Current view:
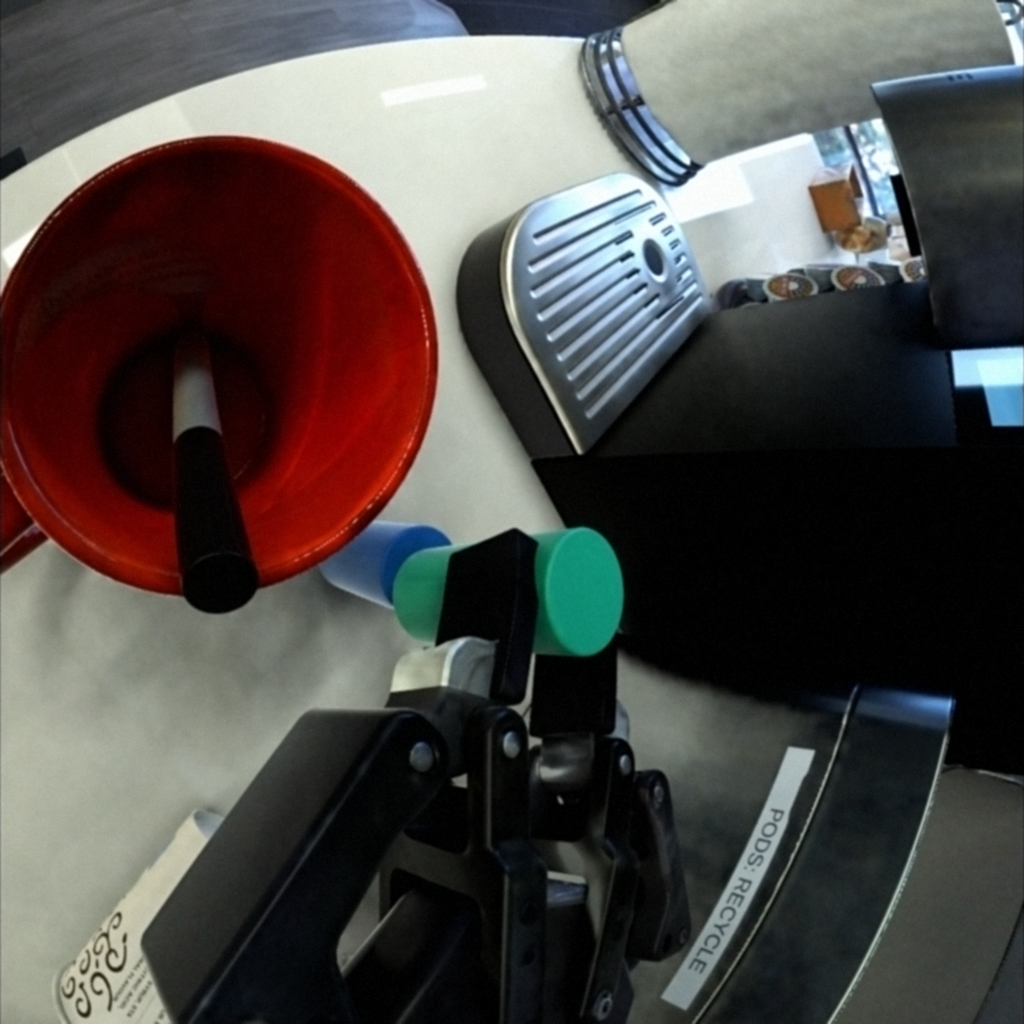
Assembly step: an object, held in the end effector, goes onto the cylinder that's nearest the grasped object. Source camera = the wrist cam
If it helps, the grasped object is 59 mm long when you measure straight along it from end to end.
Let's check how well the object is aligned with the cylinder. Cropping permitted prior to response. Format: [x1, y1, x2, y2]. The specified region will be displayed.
[280, 440, 640, 800]
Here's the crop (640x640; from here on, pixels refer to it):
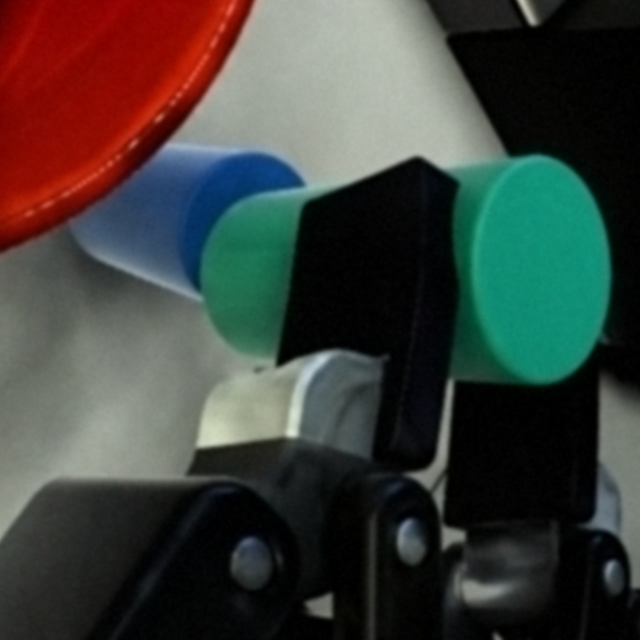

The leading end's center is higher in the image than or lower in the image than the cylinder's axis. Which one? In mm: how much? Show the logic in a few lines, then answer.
Leading end at [270, 278], cylinder at [252, 233]
Gap along the axis ≈ 9.5 mm
Pushed straight on, it lands at [242, 269]
Its miss has a component of 37.4 px down in the image
Scale that way ≈ 5.52 px/mm
Offset = 37.4 / 5.52 = 6.8 mm
Answer: lower, 6.8 mm

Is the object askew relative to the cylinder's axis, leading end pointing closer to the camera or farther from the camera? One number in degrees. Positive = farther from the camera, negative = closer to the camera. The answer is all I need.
-1
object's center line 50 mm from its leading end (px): [496, 273]
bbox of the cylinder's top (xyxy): [180, 152, 319, 312]
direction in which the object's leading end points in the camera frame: [-0.71, 0.13, 0.69]
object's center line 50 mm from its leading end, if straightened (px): [480, 336]
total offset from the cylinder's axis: 6.8 mm
